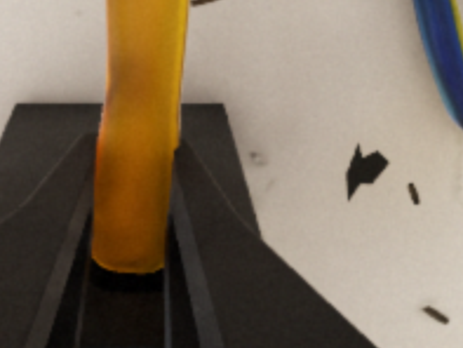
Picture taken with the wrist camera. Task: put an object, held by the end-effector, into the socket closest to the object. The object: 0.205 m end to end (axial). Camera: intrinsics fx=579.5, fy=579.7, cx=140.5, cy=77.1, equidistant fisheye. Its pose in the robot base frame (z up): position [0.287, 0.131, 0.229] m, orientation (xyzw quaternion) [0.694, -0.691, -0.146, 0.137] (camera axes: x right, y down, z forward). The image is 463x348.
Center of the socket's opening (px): (132, 274)
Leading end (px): (129, 264)
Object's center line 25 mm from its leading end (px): (135, 169)
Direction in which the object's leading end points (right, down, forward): [-0.06, 0.92, 0.40]
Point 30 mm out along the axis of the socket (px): (131, 159)
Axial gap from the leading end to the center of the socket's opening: 2.7 mm
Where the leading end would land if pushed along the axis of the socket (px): (129, 273)
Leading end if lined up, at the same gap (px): (132, 265)
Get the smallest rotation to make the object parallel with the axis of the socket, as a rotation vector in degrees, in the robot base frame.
[0, 0, 3]
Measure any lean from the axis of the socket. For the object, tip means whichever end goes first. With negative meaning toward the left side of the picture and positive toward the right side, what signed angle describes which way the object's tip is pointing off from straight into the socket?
-3°
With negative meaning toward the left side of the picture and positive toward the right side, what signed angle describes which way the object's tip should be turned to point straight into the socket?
+3°
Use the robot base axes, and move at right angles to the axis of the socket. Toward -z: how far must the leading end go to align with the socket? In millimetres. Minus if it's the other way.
-0.2
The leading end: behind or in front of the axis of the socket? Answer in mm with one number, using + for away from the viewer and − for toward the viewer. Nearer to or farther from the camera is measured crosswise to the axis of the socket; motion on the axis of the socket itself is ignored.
0.2
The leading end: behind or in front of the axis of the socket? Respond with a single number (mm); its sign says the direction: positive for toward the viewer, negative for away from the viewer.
-0.2
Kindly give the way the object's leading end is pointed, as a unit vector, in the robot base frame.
[-1.00, 0.06, 0.00]
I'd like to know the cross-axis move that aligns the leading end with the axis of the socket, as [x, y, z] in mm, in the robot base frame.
[0.0, -0.5, 0.2]
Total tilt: 3°
